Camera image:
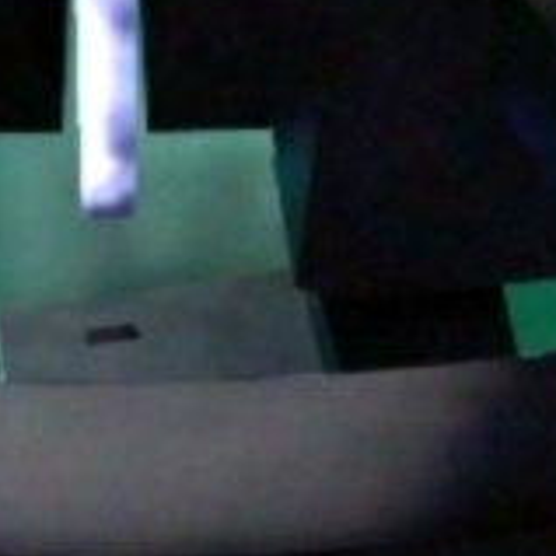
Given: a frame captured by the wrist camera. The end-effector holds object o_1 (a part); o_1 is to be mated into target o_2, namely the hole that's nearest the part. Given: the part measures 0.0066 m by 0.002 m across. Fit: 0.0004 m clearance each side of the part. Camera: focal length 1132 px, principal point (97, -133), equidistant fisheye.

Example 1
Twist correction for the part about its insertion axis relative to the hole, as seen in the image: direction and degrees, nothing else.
counterclockwise 9.7°
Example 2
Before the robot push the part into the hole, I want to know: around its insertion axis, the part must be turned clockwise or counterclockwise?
Counterclockwise
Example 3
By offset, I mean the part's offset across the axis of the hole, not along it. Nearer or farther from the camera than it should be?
farther
